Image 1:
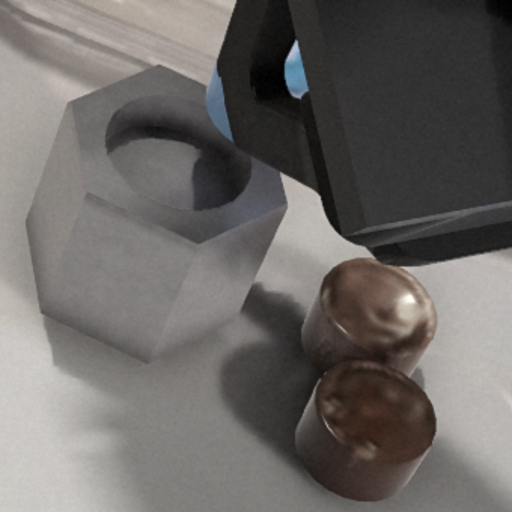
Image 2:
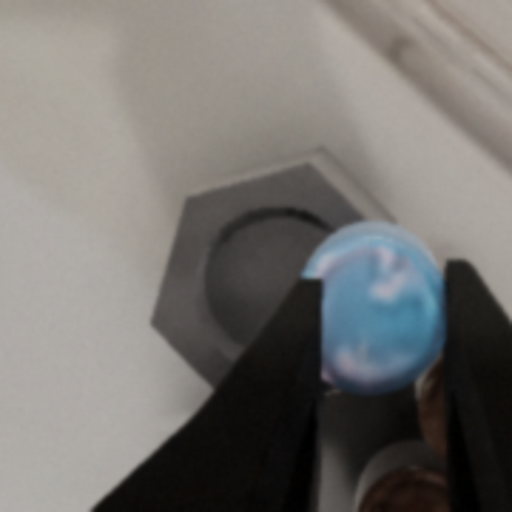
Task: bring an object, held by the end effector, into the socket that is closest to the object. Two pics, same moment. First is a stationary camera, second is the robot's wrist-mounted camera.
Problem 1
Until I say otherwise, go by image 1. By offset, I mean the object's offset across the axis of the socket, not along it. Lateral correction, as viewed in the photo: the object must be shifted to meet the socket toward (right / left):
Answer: Left
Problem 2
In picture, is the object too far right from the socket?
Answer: Yes
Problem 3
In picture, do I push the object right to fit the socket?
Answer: No
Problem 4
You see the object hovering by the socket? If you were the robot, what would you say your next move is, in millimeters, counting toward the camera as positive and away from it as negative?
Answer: +9.8 mm
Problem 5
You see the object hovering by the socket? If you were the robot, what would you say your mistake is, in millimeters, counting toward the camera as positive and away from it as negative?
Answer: -9.8 mm
